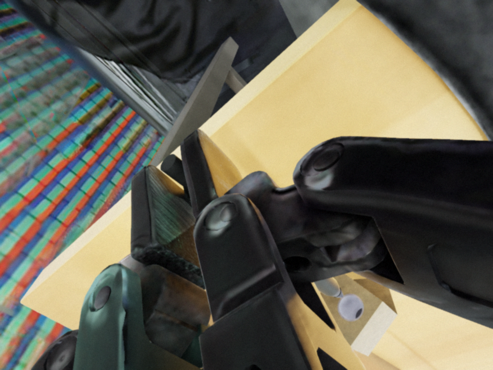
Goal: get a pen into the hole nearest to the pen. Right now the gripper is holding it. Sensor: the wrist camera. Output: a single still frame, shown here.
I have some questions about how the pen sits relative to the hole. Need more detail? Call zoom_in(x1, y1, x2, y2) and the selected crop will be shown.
zoom_in(290, 250, 390, 350)
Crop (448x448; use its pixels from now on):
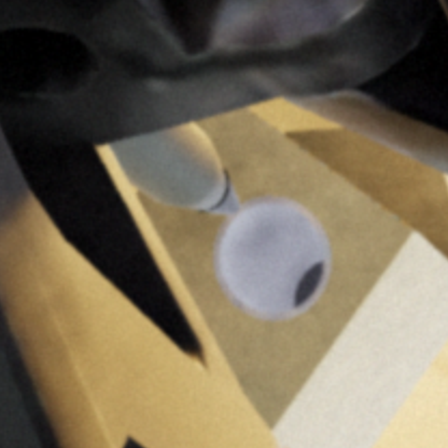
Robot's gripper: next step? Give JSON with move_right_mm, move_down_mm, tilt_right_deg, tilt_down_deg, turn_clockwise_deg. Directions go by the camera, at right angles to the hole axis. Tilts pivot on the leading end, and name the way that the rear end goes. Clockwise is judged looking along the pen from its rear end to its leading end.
{"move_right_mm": 0.9, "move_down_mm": 4.2, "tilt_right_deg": 0, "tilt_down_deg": 1, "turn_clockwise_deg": 0}
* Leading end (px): (231, 206)
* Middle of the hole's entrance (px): (271, 257)
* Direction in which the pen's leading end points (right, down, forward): [0.56, 0.50, 0.66]
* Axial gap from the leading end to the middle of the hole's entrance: 9.9 mm
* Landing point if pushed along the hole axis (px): (258, 225)
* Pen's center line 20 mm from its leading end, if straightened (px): (171, 161)
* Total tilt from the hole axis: 0.9 degrees
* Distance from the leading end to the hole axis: 4.3 mm
